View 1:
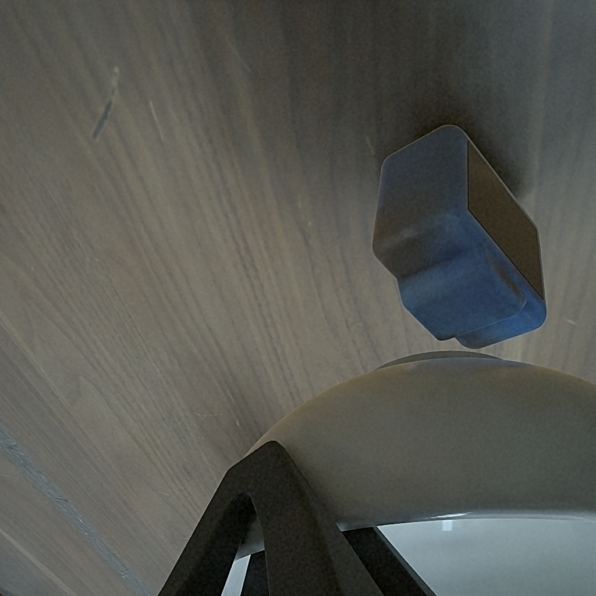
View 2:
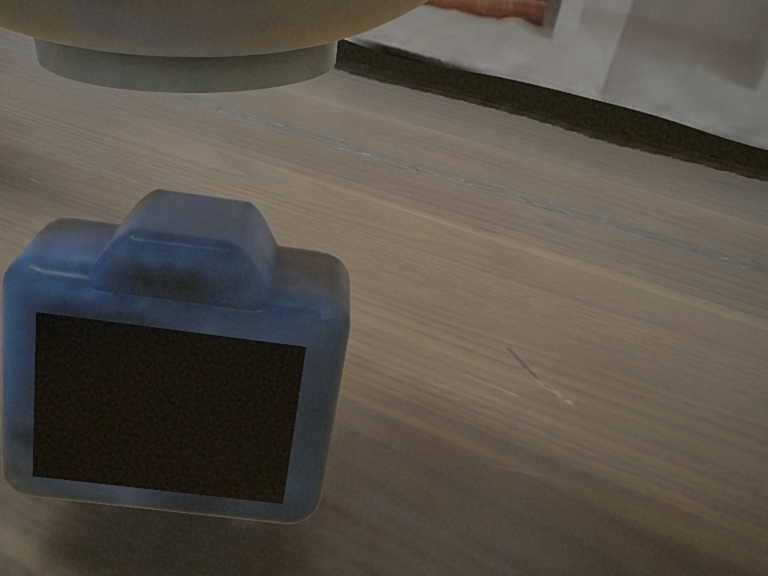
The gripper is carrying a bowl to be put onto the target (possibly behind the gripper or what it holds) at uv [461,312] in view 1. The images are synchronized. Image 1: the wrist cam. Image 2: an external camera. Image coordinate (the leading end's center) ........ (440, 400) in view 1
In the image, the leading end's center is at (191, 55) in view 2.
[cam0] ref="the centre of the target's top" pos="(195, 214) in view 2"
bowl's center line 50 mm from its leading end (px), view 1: (457, 564)
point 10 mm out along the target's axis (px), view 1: (460, 336)
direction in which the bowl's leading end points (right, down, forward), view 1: [0.03, -0.78, 0.62]
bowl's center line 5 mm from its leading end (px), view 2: (189, 28)
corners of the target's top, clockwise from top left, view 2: (152, 183), (258, 199), (244, 250), (119, 232)
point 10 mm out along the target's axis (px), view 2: (199, 164)
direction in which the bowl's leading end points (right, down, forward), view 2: [-0.05, 0.89, 0.45]
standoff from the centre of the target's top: 28.2 mm
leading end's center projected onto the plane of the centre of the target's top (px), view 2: (178, 195)
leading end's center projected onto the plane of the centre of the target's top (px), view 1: (442, 330)

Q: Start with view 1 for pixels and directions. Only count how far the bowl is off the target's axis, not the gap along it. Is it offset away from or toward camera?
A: Away

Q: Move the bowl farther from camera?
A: No

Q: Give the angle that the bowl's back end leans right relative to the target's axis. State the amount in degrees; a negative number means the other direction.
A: 6.5

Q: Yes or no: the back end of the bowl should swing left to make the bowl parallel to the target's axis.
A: yes

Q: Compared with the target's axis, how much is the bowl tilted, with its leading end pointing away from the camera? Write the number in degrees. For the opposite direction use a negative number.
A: -3.8

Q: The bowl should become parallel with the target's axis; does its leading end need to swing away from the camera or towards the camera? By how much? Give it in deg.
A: away, 3.8 degrees

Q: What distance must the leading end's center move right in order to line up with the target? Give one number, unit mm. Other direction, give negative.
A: 5.7

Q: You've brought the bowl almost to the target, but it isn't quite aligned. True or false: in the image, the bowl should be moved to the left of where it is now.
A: False

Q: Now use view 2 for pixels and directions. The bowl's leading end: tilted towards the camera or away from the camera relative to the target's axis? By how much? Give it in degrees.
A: away, 2.7 degrees

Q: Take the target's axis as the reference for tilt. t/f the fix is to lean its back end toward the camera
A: false
